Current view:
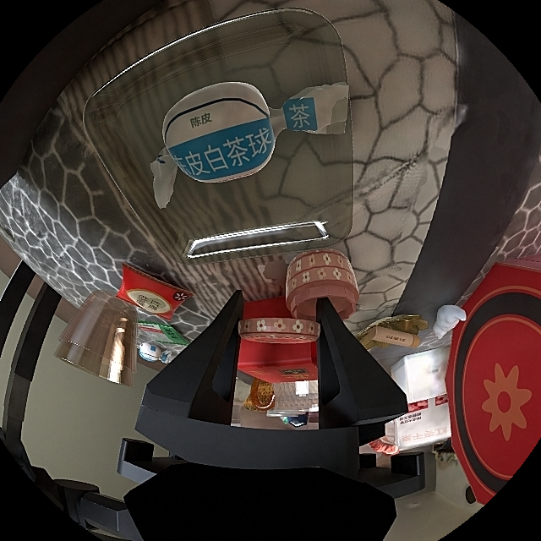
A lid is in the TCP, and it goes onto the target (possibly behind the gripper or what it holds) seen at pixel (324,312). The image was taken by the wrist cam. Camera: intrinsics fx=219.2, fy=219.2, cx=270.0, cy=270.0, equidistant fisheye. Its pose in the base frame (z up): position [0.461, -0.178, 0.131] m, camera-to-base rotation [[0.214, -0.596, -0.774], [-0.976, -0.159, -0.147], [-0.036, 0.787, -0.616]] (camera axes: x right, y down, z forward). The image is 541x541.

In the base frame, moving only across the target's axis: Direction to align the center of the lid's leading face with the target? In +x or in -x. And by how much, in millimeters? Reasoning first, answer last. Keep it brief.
Move right ≈ 26.1 mm, along [0.35, -0.94, 0.00]
Move away from the camera ≈ 5.0 mm, along [-0.94, -0.35, 0.00]
x: 26.1 × 0.35 + 5.0 × -0.94 = 4.4 mm
Answer: +x, 4.4 mm
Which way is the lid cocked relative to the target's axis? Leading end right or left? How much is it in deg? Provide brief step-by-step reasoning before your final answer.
Leading end at (279, 325)
10 mm back along its center line: (278, 342)
If it were straight, that would be at (278, 342)
The difference has a component of 0.8 px left
At about 1.83 px/mm, that's 0.8 / 1.83 = 0.4 mm
Its back end leans asin(0.4 / 10) = 2° that way, so its leading end points right
Answer: Right, 2°
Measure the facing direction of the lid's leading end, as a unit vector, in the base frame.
[0.25, 0.05, -0.97]
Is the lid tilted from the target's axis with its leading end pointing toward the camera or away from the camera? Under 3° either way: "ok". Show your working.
If it were straight, the lid would be seen about 66° from end-on
It's seen about 81° from end-on
Its back end leans 81 - 66 = 15° away from the camera, so its leading end points toward the camera
Answer: Toward
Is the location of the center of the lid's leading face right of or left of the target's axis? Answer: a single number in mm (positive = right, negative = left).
-26.1
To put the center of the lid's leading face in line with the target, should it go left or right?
Right
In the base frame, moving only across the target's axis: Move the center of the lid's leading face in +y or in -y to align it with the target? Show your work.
Move right ≈ 26.1 mm, along [0.35, -0.94, 0.00]
Move away from the camera ≈ 5.0 mm, along [-0.94, -0.35, 0.00]
y: 26.1 × -0.94 + 5.0 × -0.35 = -26.3 mm
Answer: -y
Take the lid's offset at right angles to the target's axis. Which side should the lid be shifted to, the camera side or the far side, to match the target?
The far side, 5.0 mm.
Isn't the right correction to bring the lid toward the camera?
No
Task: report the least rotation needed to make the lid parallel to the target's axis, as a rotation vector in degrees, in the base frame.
[-3, 15, 0]
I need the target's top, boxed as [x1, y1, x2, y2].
[291, 295, 356, 326]
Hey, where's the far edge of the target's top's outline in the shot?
(322, 325)
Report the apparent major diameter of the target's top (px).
65 px
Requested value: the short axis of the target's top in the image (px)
29 px
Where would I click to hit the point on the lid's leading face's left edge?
(240, 324)
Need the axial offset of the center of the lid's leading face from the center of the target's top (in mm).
8.9 mm
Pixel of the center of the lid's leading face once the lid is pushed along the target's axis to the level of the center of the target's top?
(279, 311)
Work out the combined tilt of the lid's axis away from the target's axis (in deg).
15°
